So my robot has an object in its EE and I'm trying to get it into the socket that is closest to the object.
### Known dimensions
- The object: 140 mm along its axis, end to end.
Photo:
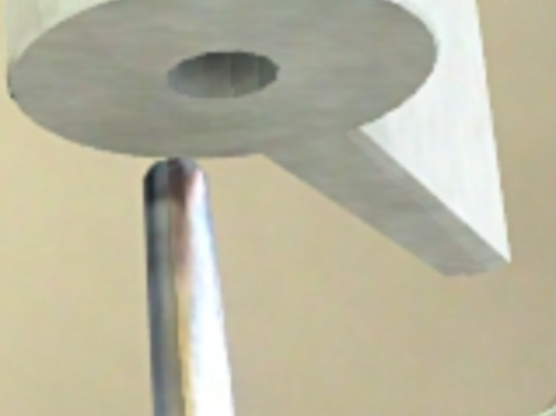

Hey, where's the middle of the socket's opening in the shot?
[222, 75]

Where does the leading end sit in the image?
[173, 164]

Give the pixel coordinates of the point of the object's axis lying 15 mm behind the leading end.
[183, 297]

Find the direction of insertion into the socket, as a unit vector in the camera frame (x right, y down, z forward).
[-0.03, -0.92, 0.39]

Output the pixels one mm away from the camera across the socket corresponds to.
4.1

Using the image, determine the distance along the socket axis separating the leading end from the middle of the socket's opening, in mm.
5.6

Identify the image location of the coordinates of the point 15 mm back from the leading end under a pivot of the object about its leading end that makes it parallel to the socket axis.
[183, 297]

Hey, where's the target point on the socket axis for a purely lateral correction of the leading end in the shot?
[226, 124]

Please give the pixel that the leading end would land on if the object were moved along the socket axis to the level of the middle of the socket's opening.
[170, 116]

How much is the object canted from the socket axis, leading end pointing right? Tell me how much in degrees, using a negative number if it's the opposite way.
0

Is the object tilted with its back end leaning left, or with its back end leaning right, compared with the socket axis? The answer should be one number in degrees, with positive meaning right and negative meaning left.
0

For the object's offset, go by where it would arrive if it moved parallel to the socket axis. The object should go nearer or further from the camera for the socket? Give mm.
Nearer, 9.3 mm.

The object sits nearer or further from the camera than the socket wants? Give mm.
Further, 9.3 mm.
